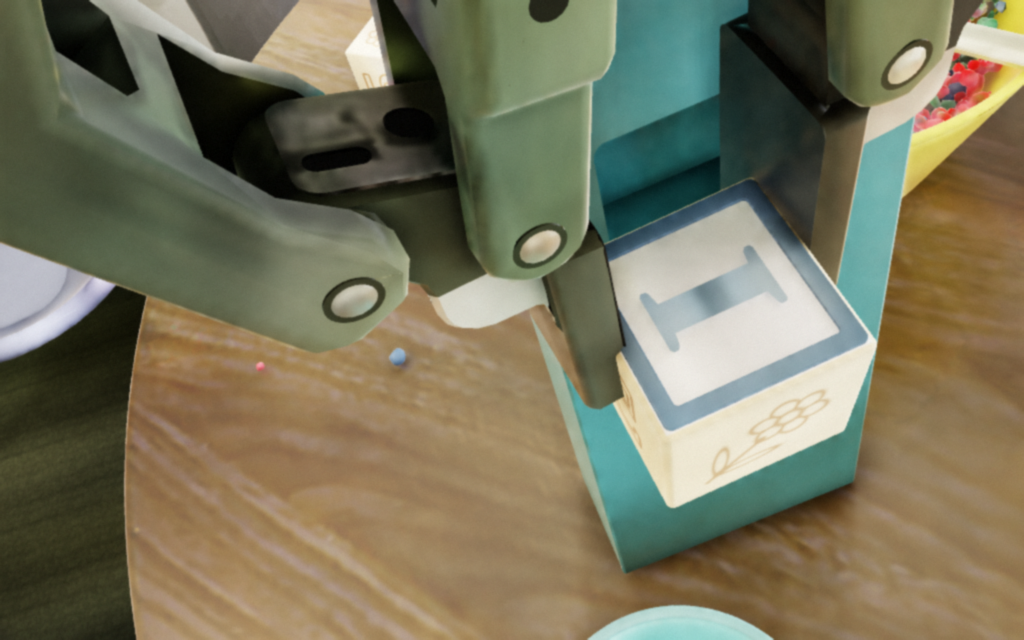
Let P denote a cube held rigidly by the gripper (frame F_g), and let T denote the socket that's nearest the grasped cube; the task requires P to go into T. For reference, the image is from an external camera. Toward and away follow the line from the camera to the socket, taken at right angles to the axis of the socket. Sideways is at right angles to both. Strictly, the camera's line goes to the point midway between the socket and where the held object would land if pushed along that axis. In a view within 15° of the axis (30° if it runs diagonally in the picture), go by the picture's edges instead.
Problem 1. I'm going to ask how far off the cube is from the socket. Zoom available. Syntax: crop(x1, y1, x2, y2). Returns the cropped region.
crop(300, 0, 910, 610)
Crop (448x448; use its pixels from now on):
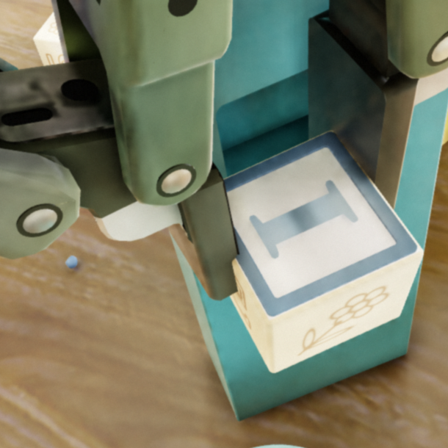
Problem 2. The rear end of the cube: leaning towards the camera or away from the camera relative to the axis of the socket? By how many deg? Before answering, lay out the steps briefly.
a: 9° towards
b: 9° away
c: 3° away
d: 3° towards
Leading end at [265, 197]
20 mm back along its center line: [312, 279]
If it were straight, that would be at [309, 272]
The difference has a component of 8.9 px away from the camera
At about 2.76 px/mm, that's 8.9 / 2.76 = 3.2 mm
Its rear end leans asin(3.2 / 20) = 9° that way, so its leading end points towards the camera
So: b
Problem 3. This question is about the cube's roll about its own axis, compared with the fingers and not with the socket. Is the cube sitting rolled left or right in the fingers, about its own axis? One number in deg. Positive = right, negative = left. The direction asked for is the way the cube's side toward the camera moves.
-1
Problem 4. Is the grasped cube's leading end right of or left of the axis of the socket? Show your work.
Leading end at [265, 197], socket at [289, 134]
Gap along the axis ≈ 13.2 mm
Pushed straight in, it lands at [240, 155]
Its miss has a component of 51.9 px left
Scale that way ≈ 4.77 px/mm
Offset = 51.9 / 4.77 = 10.9 mm
So: left
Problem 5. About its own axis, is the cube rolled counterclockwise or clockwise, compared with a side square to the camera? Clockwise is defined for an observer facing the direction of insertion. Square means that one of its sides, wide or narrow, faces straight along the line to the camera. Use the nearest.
clockwise
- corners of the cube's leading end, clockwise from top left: [191, 185], [334, 124], [326, 207], [209, 258]
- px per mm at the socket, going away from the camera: 3.1
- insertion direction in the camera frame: [-0.30, -0.72, 0.63]
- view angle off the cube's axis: 62°
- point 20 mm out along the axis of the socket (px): [332, 198]
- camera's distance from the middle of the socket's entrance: 15.1 cm
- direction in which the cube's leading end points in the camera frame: [-0.36, -0.79, 0.49]
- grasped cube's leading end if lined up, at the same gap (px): [316, 175]
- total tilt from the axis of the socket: 9°
